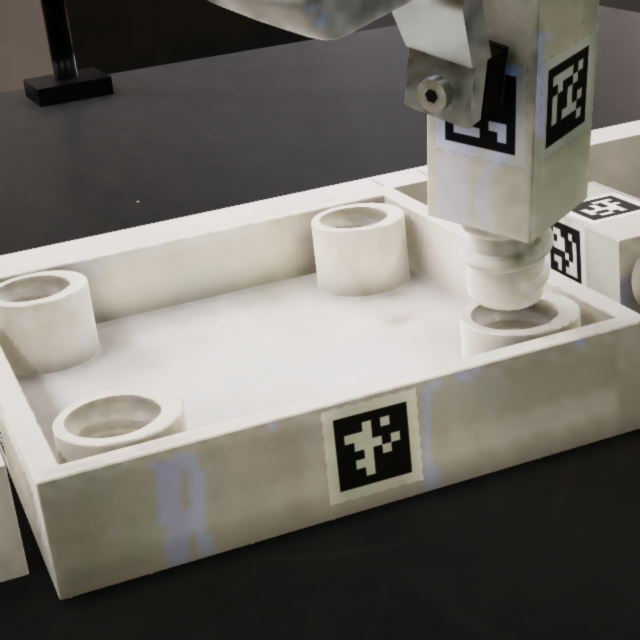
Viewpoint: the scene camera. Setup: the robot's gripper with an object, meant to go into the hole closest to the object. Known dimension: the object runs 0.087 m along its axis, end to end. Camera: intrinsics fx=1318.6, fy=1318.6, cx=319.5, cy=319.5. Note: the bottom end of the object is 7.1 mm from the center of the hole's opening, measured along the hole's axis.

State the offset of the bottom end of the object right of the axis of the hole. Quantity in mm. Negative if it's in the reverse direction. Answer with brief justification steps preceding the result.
Lower end at (505, 293), hole at (514, 312)
Gap along the axis ≈ 7.1 mm
Pushed straight in, it lands at (506, 318)
Its miss has a component of 8.2 px left
Scale that way ≈ 3.74 px/mm
Offset = 8.2 / 3.74 = 2.2 mm
=> -2.2

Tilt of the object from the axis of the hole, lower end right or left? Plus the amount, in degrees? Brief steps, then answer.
Lower end at (505, 293)
50 mm back along its center line: (510, 118)
If it were straight, that would be at (494, 108)
The difference has a component of 15.4 px right
At about 4.04 px/mm, that's 15.4 / 4.04 = 3.8 mm
Its tail end leans asin(3.8 / 50) = 4° that way, so its lower end points left
=> Left, 4°

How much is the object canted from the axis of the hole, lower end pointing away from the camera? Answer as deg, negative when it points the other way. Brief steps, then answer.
If it were straight, the object would be seen about 69° from end-on
It's seen about 60° from end-on
Its tail end leans 69 - 60 = 9° closer to the camera, so its lower end points farther from the camera
=> 9

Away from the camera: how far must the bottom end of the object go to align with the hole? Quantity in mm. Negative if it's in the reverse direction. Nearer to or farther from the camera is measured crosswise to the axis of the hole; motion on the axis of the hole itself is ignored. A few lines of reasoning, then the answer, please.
Lower end at (505, 293), hole at (514, 312)
Gap along the axis ≈ 7.1 mm
Pushed straight in, it lands at (506, 318)
Its miss has a component of 5.3 px closer to the camera
Scale that way ≈ 1.36 px/mm
Offset = 5.3 / 1.36 = 3.9 mm
=> 3.9
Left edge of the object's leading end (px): (467, 293)
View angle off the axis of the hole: 68°
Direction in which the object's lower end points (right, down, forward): [0.05, 0.85, 0.52]
